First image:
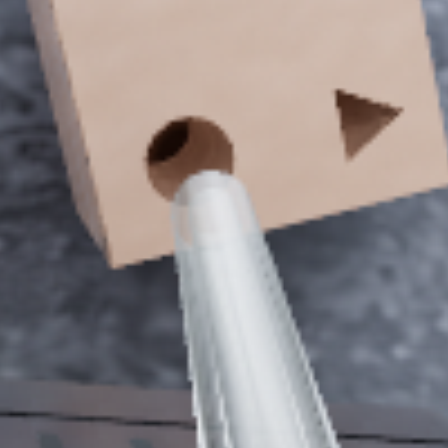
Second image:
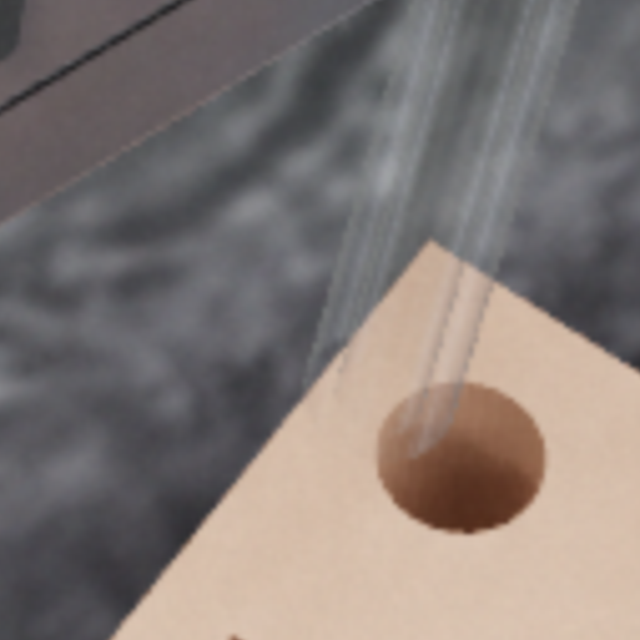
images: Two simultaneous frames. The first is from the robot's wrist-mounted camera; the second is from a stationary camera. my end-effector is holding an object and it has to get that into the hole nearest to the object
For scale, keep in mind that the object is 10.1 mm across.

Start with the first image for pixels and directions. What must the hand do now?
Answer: Swing the object's tail end 8° right, pivoting on its leading end. Move the object 2.2 mm left and 5.9 mm up in the image. Then push it straight in.
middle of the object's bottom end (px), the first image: [211, 211]
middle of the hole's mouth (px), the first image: [190, 161]
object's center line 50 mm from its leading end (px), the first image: [234, 306]
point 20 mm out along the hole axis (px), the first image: [219, 188]
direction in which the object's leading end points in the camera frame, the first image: [-0.07, -0.22, 0.97]
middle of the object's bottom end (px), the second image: [378, 397]
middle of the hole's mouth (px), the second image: [461, 457]
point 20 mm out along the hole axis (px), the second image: [484, 313]
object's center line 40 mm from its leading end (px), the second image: [479, 51]
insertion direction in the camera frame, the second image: [-0.06, 0.46, 0.88]
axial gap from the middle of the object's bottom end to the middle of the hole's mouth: 2.9 mm
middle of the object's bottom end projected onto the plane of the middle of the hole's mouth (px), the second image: [375, 418]
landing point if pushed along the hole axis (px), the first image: [207, 207]
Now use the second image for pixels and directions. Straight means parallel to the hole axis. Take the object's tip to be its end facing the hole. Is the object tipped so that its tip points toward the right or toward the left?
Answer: Its tip points toward the left.
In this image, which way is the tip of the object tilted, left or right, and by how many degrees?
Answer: Left, 4 degrees
